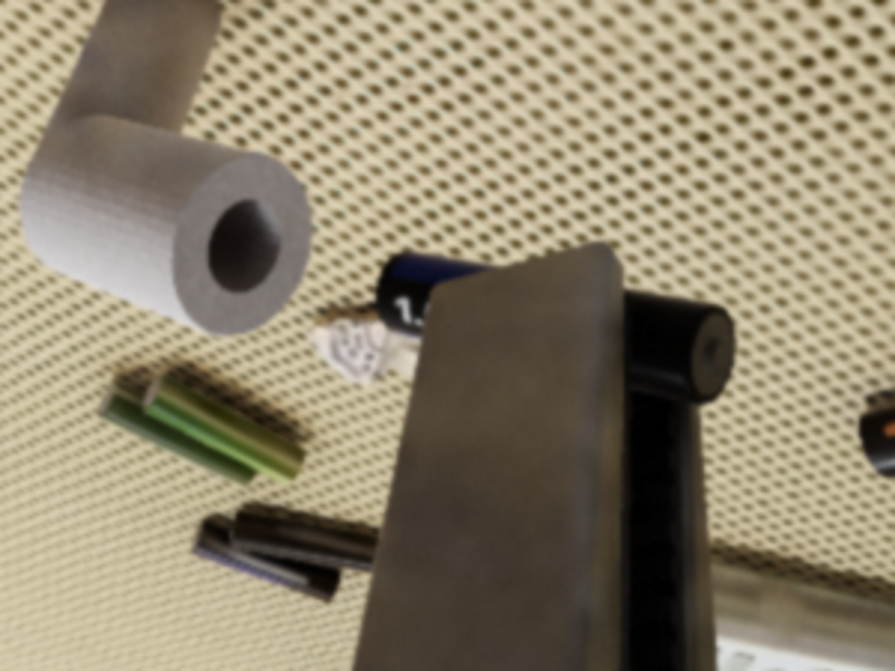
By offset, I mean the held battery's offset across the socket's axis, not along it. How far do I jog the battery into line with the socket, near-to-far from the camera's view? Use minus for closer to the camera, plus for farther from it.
-9 mm

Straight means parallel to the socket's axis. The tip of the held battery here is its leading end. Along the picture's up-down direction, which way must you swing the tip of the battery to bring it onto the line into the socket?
Upward
